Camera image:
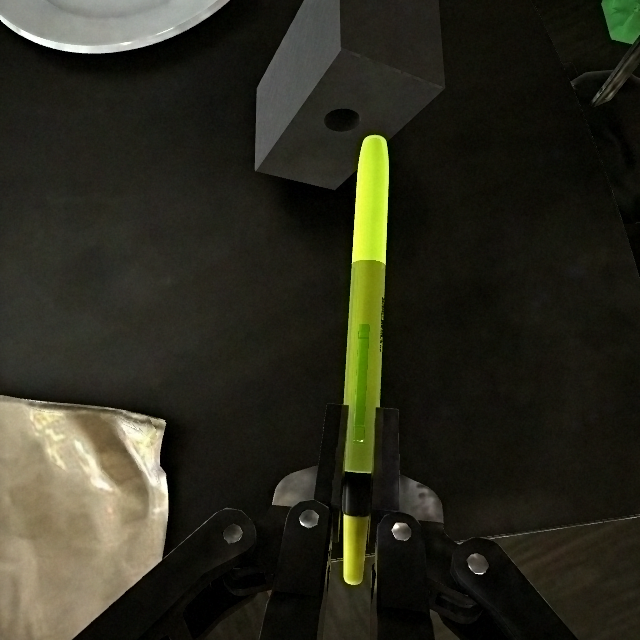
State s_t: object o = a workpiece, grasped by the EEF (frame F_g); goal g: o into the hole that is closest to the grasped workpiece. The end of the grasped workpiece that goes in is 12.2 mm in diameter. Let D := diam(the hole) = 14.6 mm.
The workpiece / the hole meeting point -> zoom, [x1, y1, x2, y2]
[290, 80, 470, 260]
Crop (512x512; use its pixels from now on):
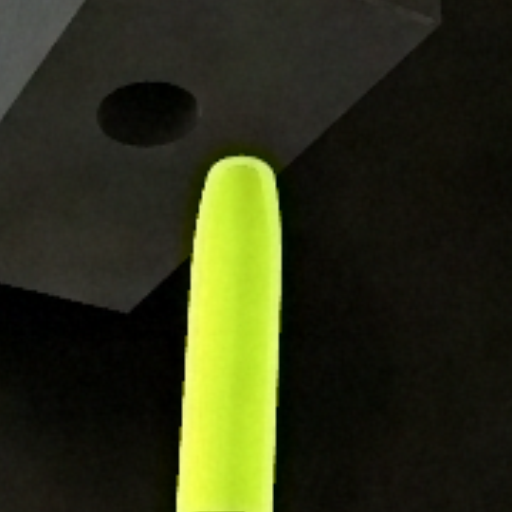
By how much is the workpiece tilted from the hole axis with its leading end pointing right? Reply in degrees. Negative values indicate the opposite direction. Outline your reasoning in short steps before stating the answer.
Leading end at [241, 171]
30 mm back along its center line: [230, 375]
If it were straight, that would be at [248, 373]
The difference has a component of 17.9 px left
At about 7.61 px/mm, that's 17.9 / 7.61 = 2.4 mm
Its tail end leans asin(2.4 / 30) = 5° that way, so its leading end points right
Answer: 5
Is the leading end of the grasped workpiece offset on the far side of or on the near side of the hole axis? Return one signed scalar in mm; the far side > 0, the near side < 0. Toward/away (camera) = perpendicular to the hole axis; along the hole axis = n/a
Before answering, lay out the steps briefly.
Leading end at [241, 171], hole at [148, 115]
Gap along the axis ≈ 10.1 mm
Pushed straight in, it lands at [238, 106]
Its miss has a component of 3.3 px to the near side
Scale that way ≈ 4.5 px/mm
Offset = 3.3 / 4.5 = 0.7 mm
Answer: -0.7
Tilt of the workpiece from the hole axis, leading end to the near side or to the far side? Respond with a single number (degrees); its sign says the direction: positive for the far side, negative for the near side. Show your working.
If it were straight, the workpiece would be seen about 57° from end-on
It's seen about 58° from end-on
Its tail end leans 58 - 57 = 1° to the far side, so its leading end points to the near side
Answer: -1
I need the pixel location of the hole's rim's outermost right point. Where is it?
[200, 111]
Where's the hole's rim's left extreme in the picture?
[96, 118]
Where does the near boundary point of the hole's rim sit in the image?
[145, 81]
